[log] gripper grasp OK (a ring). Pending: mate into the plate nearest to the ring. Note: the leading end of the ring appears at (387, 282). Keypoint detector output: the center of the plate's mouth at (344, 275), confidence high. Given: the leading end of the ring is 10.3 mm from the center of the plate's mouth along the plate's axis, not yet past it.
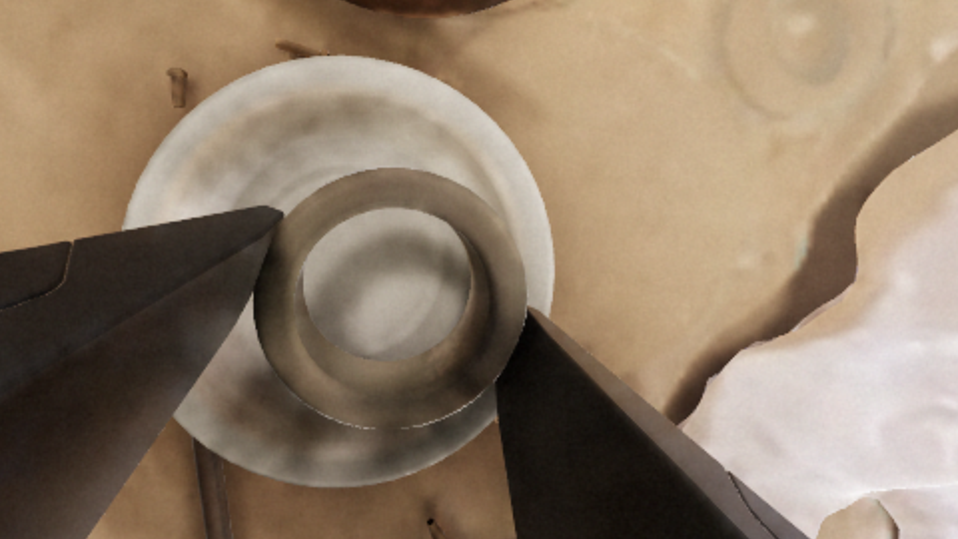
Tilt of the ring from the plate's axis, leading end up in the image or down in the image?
Up

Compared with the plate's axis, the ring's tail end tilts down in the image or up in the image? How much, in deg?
Down, 7°
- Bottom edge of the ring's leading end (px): (386, 387)
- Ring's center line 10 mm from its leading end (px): (392, 300)
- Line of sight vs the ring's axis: 20°
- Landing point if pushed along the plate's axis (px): (384, 273)
